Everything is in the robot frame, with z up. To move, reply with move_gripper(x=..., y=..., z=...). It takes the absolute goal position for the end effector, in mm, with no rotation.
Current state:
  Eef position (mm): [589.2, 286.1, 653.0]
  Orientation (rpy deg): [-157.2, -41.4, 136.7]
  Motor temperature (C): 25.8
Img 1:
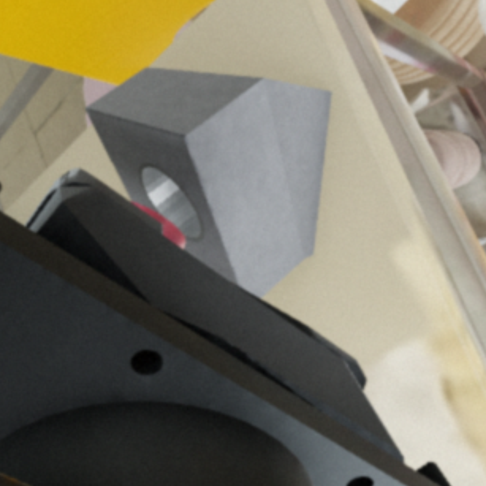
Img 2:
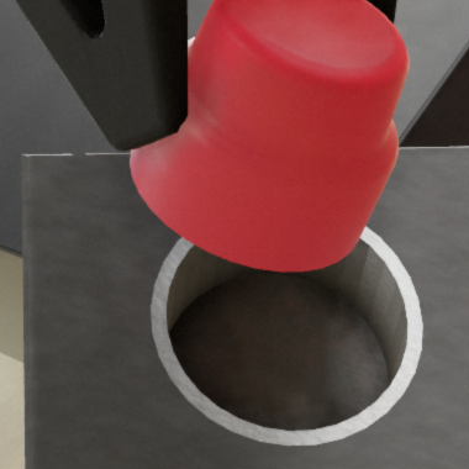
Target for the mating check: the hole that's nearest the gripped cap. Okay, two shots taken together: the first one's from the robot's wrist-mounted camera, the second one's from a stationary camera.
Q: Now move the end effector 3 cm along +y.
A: move_gripper(x=589.2, y=316.1, z=653.0)
